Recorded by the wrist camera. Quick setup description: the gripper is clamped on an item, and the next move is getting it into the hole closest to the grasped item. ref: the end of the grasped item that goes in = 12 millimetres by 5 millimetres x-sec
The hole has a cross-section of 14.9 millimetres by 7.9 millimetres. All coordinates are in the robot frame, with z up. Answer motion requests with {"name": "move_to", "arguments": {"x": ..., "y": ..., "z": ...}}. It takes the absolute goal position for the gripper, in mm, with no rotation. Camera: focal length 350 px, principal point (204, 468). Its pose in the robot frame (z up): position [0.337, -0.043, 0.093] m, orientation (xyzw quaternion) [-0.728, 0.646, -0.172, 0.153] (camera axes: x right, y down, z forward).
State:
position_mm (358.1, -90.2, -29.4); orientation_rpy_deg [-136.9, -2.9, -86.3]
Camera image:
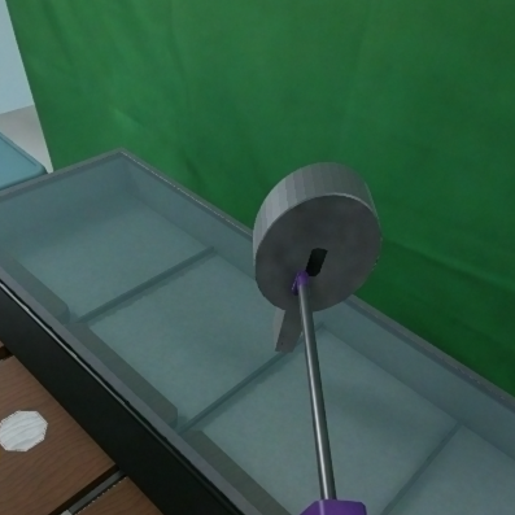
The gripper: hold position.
{"name": "move_to", "arguments": {"x": 358.1, "y": -90.2, "z": -29.4}}
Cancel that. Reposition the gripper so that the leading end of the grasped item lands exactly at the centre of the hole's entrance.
{"name": "move_to", "arguments": {"x": 364.8, "y": -96.9, "z": -23.5}}
